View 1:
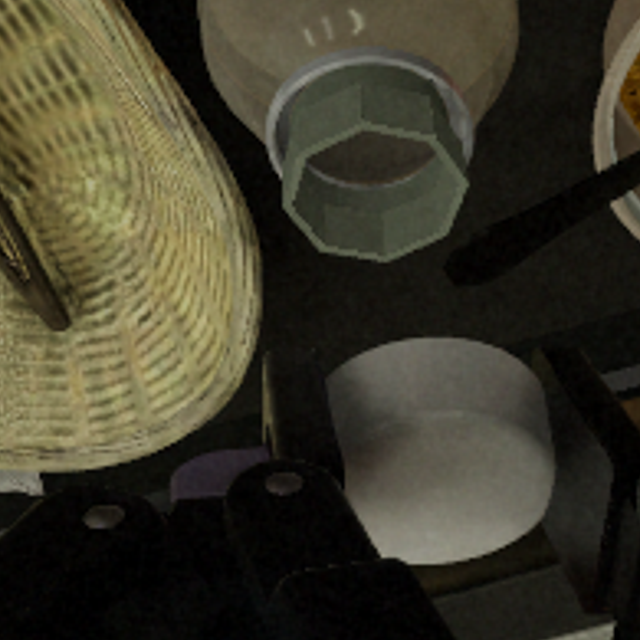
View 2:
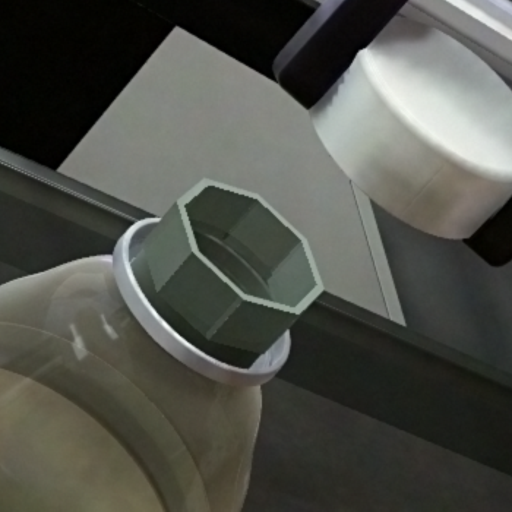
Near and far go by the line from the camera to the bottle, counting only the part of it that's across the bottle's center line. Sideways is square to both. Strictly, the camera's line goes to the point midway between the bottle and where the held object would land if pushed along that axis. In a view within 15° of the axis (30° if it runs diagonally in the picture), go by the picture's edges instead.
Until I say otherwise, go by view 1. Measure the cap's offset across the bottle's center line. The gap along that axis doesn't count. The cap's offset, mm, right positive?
3.8 mm
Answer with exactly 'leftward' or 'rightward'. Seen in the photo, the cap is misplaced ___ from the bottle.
rightward
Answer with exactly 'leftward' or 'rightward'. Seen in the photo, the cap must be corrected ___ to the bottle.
leftward
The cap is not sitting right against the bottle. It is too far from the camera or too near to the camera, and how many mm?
Too far from the camera, by 11.6 mm.
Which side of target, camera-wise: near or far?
Far.
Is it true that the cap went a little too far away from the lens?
Yes
